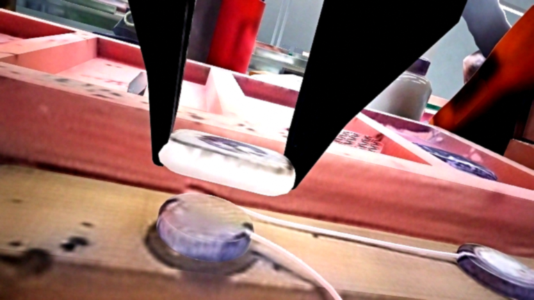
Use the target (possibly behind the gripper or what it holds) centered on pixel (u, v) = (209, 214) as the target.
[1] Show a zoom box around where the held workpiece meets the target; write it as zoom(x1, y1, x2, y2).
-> zoom(120, 70, 320, 270)
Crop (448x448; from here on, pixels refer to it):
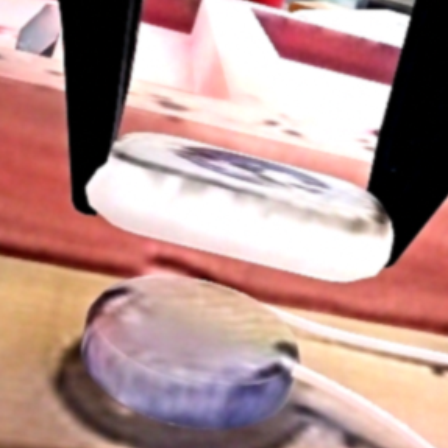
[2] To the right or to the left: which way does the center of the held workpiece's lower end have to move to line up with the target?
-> left
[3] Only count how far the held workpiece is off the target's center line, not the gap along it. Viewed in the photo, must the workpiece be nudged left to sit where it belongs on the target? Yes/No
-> Yes
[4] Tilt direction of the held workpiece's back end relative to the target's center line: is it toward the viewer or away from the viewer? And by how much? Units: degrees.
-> away, 8°
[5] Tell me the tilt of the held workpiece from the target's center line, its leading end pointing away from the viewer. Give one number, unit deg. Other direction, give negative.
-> -8
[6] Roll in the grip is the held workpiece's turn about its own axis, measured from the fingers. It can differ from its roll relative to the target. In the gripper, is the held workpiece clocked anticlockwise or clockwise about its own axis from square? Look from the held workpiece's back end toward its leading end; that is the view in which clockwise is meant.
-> clockwise
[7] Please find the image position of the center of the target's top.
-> (201, 322)
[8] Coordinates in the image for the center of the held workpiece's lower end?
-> (236, 233)
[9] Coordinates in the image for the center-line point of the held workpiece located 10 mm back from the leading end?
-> (252, 173)
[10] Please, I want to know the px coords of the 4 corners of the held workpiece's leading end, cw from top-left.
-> (75, 223), (124, 181), (357, 240), (378, 298)
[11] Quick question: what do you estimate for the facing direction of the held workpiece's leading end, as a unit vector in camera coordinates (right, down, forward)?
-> [-0.26, 0.96, 0.14]
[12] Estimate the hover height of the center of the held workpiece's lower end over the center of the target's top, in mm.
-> 16.8 mm
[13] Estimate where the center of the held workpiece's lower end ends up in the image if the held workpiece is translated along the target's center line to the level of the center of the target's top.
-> (211, 325)
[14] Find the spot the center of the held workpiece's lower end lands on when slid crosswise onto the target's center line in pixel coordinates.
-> (225, 230)
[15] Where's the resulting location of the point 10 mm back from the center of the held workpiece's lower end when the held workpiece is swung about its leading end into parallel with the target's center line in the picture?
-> (252, 175)
